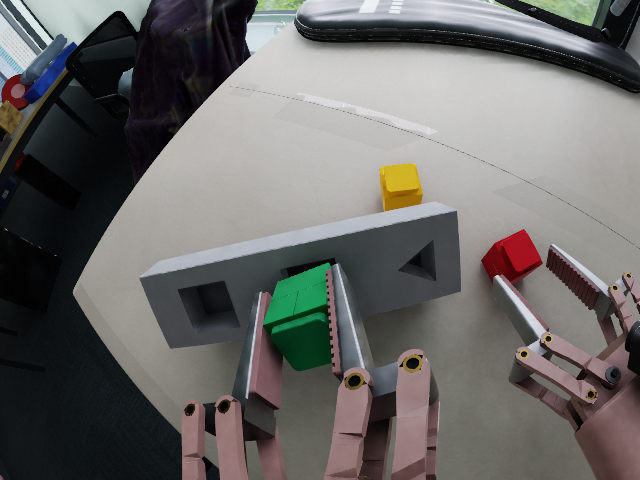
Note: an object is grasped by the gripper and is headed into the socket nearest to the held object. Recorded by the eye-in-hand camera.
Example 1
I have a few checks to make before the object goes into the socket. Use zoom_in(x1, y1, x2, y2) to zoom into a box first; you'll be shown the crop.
zoom_in(240, 200, 390, 350)
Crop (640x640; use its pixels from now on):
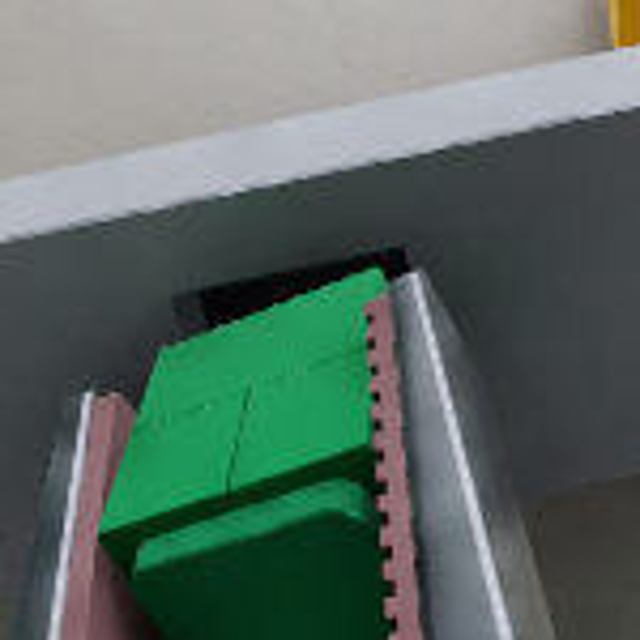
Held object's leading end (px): (319,405)
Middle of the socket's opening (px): (315,379)
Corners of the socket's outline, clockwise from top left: (169,295), (410,244), (452,457), (227,502)
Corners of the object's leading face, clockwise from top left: (157,350), (379,264), (477,456), (267,527)
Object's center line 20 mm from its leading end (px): (307,497)
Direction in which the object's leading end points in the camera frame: [0.06, -0.39, 0.92]
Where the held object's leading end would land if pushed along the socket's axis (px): (318,381)
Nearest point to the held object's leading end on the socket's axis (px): (317,404)

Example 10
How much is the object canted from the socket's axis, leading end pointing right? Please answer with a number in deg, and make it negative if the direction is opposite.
6

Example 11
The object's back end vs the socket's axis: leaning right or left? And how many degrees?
6 degrees left

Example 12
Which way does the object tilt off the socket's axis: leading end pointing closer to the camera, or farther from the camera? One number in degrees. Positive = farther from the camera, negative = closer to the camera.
-7

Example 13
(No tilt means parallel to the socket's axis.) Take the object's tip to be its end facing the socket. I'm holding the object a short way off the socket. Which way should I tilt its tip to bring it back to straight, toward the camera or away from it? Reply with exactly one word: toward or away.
away

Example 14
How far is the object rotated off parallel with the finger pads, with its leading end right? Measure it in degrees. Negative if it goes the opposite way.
0

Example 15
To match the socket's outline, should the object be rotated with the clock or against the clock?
with

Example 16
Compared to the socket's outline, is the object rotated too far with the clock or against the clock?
against

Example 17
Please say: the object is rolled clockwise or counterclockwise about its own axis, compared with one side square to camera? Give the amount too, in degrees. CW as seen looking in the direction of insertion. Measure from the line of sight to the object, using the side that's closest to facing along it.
32 degrees counterclockwise
